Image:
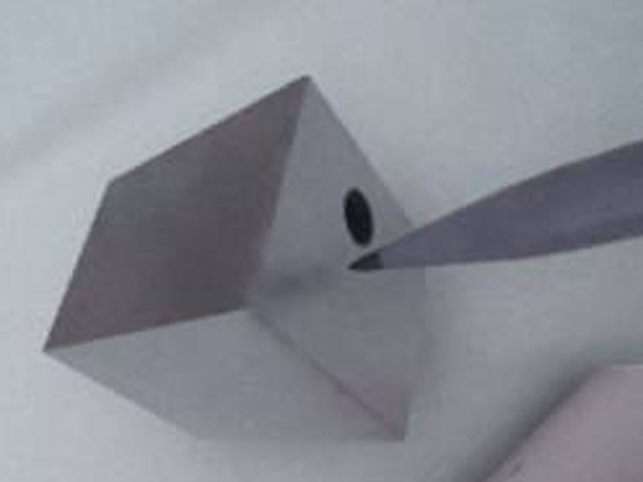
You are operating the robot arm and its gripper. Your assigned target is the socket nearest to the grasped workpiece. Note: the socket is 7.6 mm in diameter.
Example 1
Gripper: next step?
Swing the grasped workpiece's rear end 5° away from the camera, pivoting on its leading end. Shift the grasped workpiece 0.6 cm up in the image and 0.8 cm away from the camera. Then slide it straight in.

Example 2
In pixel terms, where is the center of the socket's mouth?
(359,218)

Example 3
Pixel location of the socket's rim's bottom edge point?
(365,246)

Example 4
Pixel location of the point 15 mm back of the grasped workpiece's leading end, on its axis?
(473,234)

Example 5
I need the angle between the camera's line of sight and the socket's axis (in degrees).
65

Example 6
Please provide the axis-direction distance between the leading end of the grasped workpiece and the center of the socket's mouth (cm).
0.1

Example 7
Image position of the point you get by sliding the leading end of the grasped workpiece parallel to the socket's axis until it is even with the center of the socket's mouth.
(341,269)
